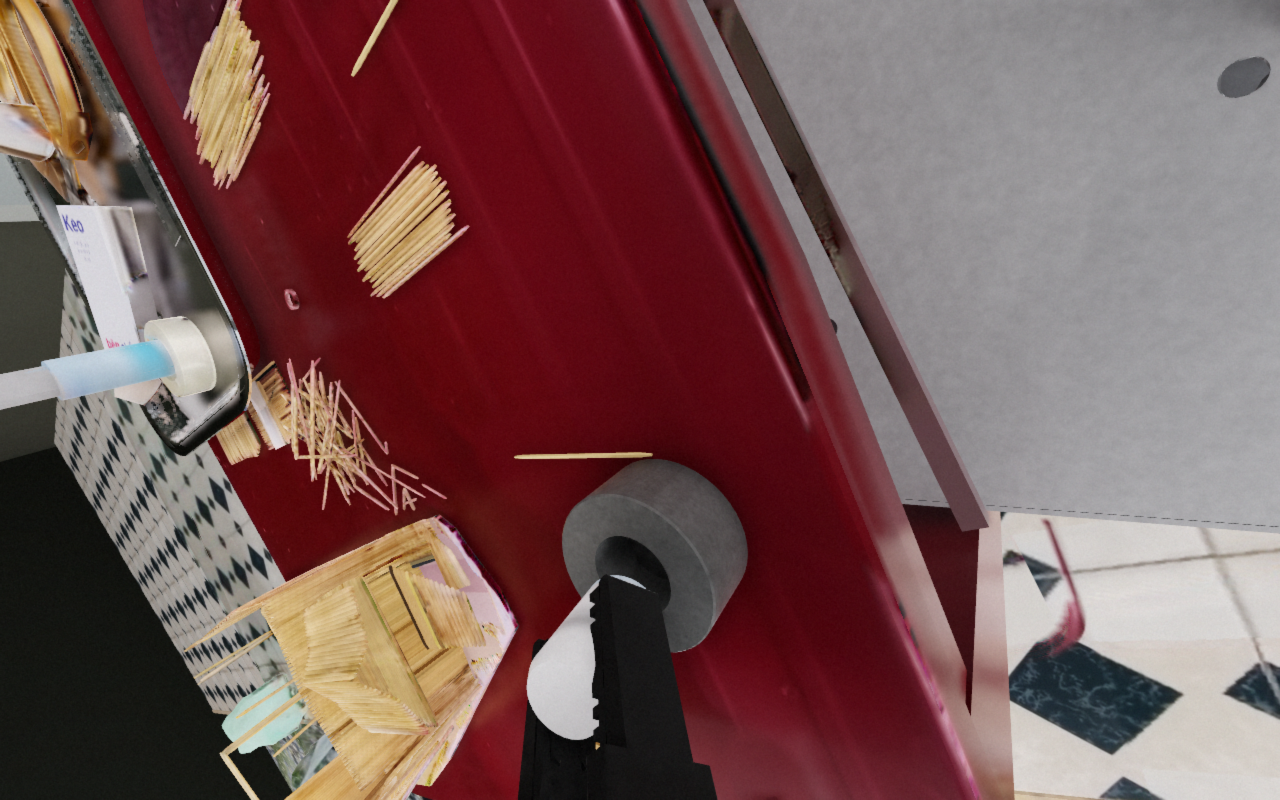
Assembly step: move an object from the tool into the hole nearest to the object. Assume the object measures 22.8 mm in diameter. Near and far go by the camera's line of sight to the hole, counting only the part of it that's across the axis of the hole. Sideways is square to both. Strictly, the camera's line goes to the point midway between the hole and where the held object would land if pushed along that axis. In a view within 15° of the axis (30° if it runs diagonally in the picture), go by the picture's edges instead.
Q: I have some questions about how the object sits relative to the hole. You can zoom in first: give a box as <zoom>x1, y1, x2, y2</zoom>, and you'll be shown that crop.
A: <zoom>500, 460, 790, 750</zoom>
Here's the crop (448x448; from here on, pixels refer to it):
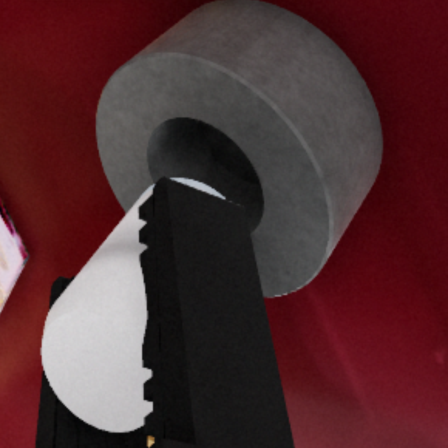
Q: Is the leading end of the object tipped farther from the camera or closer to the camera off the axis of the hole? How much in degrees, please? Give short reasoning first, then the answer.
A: If it were straight, the object would be seen about 54° from end-on
It's seen about 42° from end-on
Its rear end leans 54 - 42 = 12° closer to the camera, so its leading end points farther from the camera
Answer: Farther, 12°
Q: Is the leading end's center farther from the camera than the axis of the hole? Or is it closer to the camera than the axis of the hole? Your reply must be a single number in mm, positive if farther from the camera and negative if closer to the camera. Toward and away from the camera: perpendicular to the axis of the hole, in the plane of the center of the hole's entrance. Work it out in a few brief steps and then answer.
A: Leading end at x=190, y=237, hole at x=202, y=179
Gap along the axis ≈ 9.4 mm
Pushed straight in, it lands at x=217, y=204
Its miss has a component of 7.0 px farther from the camera
Scale that way ≈ 3.55 px/mm
Offset = 7.0 / 3.55 = 2.0 mm
Answer: 2.0
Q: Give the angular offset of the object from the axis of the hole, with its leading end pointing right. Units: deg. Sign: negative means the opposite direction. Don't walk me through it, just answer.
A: -4
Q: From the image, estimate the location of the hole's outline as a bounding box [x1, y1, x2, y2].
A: [147, 117, 263, 240]
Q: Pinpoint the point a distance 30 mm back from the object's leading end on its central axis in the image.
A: x=105, y=361
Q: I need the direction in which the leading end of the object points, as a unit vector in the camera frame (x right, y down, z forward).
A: [0.37, -0.21, 0.91]
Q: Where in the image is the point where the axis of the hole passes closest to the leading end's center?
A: x=174, y=211
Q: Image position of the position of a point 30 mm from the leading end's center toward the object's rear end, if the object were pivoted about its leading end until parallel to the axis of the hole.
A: x=77, y=370
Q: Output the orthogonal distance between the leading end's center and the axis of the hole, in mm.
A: 5.3 mm
